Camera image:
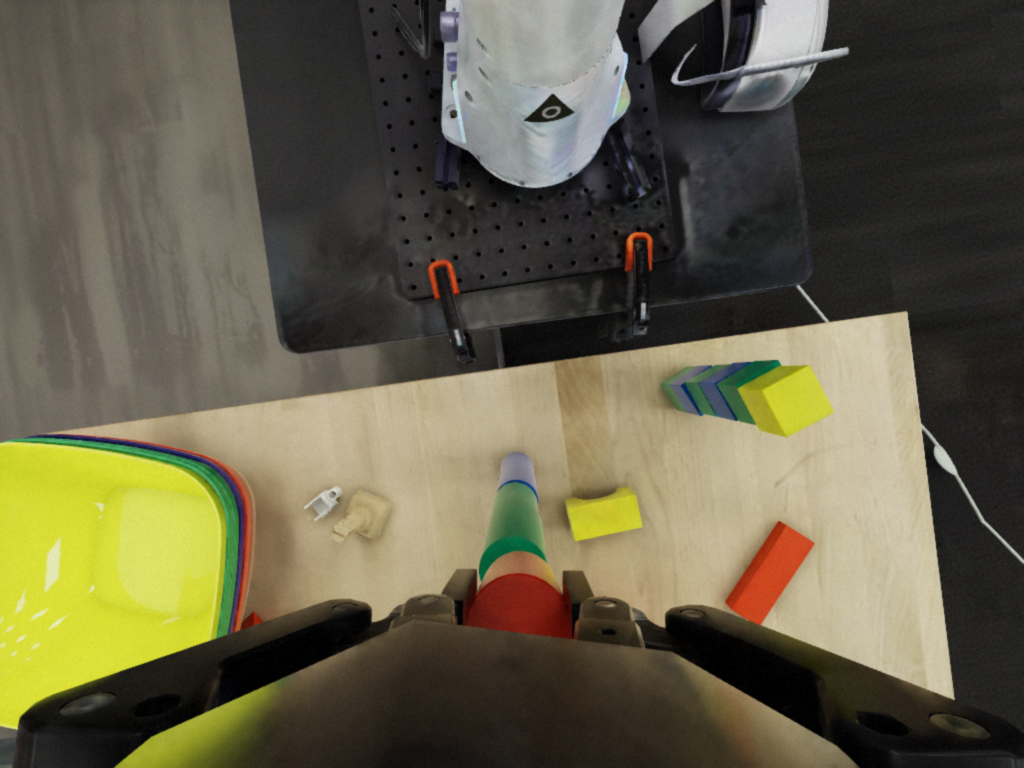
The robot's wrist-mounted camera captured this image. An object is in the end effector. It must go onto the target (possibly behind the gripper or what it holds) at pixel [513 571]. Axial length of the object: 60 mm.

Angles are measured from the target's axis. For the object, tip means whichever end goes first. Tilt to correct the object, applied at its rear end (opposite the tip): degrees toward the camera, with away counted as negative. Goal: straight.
-15°

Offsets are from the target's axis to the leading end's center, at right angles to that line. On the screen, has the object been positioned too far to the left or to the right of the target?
It has been positioned too far to the right.
